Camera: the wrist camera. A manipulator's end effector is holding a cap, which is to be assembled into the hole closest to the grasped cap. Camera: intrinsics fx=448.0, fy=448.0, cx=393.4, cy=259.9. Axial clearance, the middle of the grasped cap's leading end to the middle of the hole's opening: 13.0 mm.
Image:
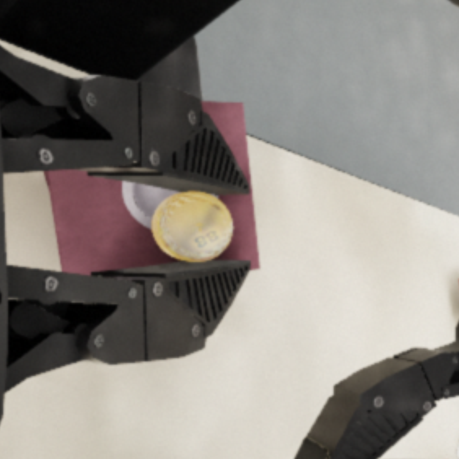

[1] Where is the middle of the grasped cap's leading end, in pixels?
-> (189, 226)

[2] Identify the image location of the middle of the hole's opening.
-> (172, 191)

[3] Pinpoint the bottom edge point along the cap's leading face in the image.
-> (191, 260)

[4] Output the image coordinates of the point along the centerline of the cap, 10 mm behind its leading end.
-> (194, 226)

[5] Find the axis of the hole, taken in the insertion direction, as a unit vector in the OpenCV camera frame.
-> [-0.43, -0.07, 0.90]

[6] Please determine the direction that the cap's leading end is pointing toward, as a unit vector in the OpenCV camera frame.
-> [-0.57, -0.07, 0.82]

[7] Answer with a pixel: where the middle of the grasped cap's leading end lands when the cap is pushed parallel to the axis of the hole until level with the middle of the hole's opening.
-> (189, 226)

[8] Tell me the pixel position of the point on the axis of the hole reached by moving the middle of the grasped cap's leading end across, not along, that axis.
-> (172, 189)

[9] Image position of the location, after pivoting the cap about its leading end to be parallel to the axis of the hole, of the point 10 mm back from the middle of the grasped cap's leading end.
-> (190, 226)

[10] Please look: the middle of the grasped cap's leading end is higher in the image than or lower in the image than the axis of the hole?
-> Lower

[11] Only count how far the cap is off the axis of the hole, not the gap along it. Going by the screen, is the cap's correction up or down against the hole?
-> The correction is up on the screen.

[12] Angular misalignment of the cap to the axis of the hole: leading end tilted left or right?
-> Left

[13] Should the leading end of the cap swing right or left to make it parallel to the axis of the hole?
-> Right

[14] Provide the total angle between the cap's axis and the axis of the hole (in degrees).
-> 9.4
